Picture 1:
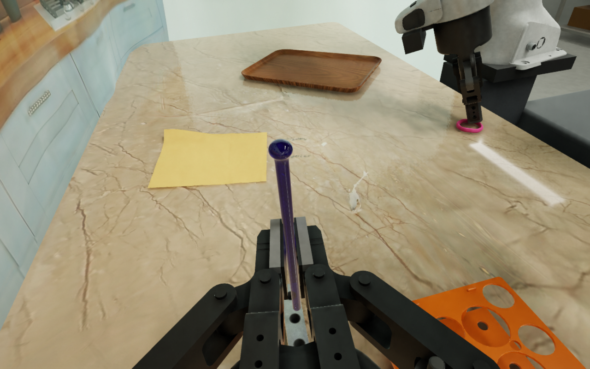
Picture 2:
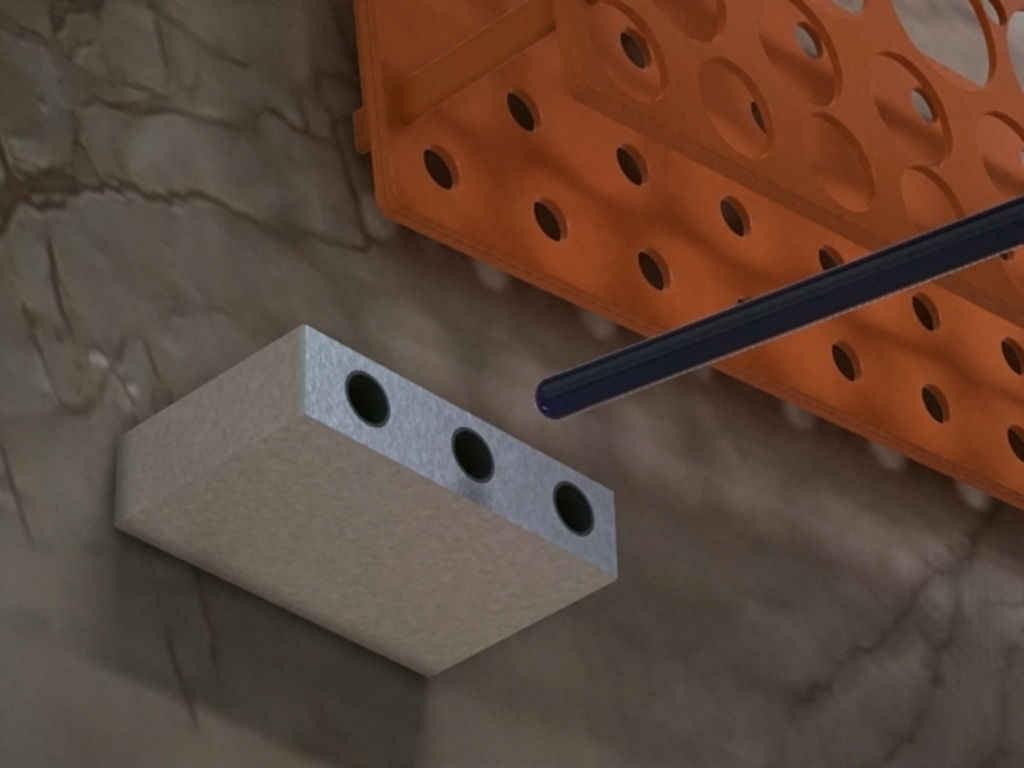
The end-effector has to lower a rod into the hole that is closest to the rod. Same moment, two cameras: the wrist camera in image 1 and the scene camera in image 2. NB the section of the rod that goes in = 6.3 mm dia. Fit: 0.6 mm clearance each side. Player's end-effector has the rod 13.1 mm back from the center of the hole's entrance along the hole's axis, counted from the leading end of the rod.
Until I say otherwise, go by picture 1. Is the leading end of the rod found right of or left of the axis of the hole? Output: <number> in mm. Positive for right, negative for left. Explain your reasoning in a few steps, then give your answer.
Leading end at (296, 308), hole at (295, 318)
Gap along the axis ≈ 13.1 mm
Pushed straight in, it lands at (297, 317)
Its miss has a component of 2.9 px right
Scale that way ≈ 1.29 px/mm
Offset = 2.9 / 1.29 = 2.2 mm
Final answer: 2.2
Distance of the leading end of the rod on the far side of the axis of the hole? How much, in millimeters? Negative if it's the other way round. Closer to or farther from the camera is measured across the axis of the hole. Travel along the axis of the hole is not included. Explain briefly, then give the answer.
Picture 1: leading end at (296, 308), hole at (295, 318)
Picture 2: leading end at (537, 404), hole at (472, 455)
Let g be the gap along the axis, d the offset away from picture 1's camera, and s the offset to the right in picture 1
s ≈ 2.2 mm
In picture 1 it looks 7.0 mm out along the axis: 0.52 g + 0.85 d - 0.01 s = 7.0
In picture 2 it looks 11.5 mm out along the axis: 0.81 g - 0.4 d + 0.42 s = 11.5
Solving: g = 13.2 mm, d = 0.2 mm
Final answer: 0.2
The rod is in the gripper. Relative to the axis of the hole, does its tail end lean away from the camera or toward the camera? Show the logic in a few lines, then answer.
If it were straight, the rod would be seen about 33° from end-on
It's seen about 23° from end-on
Its tail end leans 33 - 23 = 10° toward the camera, so its leading end points away from the camera
Final answer: Toward
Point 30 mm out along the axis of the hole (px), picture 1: (292, 295)
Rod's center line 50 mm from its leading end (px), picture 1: (293, 276)
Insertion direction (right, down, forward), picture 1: [0.05, 0.80, 0.60]
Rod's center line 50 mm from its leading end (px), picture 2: (844, 288)
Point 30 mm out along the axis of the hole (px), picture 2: (626, 368)
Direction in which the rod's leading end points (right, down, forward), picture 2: [-0.83, 0.32, 0.47]
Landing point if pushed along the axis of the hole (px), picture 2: (472, 442)
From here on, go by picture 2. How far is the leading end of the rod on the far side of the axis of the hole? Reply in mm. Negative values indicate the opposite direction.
1.5
